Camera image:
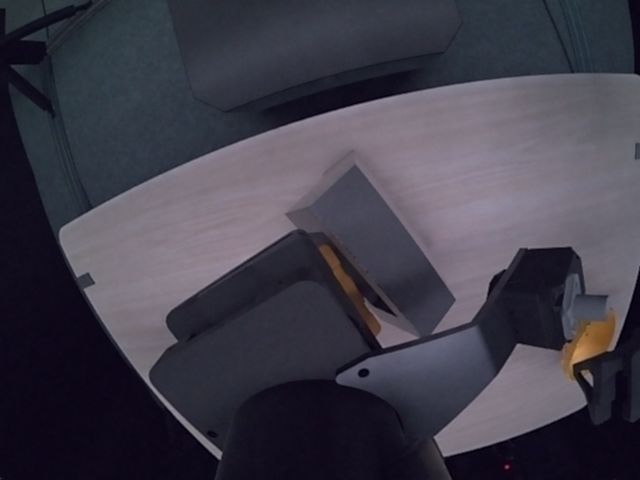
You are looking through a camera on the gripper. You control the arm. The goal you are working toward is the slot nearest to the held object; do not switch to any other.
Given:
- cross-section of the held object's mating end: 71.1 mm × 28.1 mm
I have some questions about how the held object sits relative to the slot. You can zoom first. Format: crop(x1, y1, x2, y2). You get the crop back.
crop(270, 180, 460, 370)
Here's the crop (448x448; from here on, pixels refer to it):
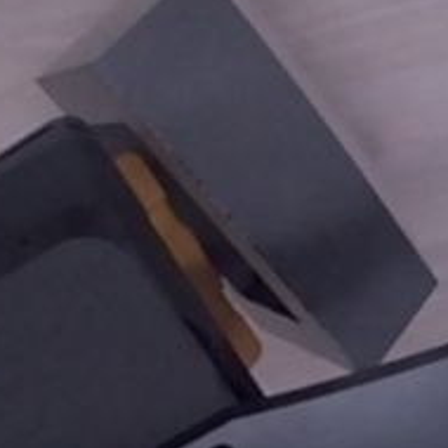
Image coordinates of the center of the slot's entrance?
[193, 224]
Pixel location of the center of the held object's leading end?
[178, 255]
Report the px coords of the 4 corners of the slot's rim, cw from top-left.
[83, 123], [126, 122], [303, 325], [243, 299]
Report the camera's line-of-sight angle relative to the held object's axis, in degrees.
64 deg
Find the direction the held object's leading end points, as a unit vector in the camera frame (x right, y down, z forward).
[0.68, -0.55, 0.48]
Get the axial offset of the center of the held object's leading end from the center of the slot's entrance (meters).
0.0088 m
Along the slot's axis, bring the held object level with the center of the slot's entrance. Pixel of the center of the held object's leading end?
[199, 232]
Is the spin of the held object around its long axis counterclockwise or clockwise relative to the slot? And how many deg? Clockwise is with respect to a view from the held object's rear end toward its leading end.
0 deg
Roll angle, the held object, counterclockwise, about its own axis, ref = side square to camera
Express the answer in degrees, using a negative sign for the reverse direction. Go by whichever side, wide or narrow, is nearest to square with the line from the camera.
-24
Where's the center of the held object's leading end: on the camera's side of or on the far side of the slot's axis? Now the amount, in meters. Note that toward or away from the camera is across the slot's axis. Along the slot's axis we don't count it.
Hard to tell from this view: somewhere between 0.0060 m to the camera's side and 0.0060 m to the far side. I'd look again from closer, or from another side.
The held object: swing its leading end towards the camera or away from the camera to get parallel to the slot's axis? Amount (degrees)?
towards, 16 deg
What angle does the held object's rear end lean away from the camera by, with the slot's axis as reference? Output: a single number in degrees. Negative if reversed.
-16
